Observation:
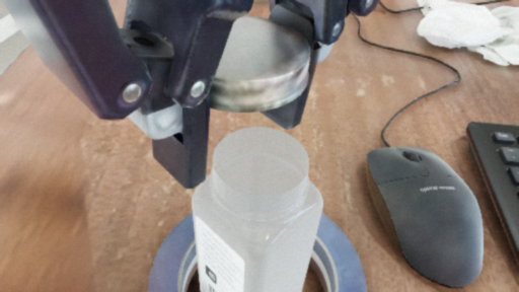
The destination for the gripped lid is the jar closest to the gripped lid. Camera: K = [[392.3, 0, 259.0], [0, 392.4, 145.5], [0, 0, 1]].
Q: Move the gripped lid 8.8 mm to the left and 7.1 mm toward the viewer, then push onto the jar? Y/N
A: No. That move goes the wrong way. Shift the gripped lid 8.8 mm to the right and 7.1 mm toward the viewer. Then guide it straight on.

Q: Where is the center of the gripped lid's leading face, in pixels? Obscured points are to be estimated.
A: (240, 72)

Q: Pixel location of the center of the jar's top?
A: (261, 158)

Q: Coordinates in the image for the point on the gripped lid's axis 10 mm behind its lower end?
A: (241, 45)

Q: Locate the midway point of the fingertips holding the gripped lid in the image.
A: (231, 144)

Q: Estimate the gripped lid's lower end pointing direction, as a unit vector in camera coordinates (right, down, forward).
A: [-0.05, 0.75, 0.66]

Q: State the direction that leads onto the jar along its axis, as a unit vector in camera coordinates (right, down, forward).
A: [-0.05, 0.74, 0.67]

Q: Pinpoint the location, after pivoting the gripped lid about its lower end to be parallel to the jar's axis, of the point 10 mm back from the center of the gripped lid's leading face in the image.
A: (241, 45)

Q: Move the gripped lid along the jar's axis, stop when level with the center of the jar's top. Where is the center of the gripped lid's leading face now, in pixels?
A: (238, 144)

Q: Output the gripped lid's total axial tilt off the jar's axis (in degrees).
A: 1 degree
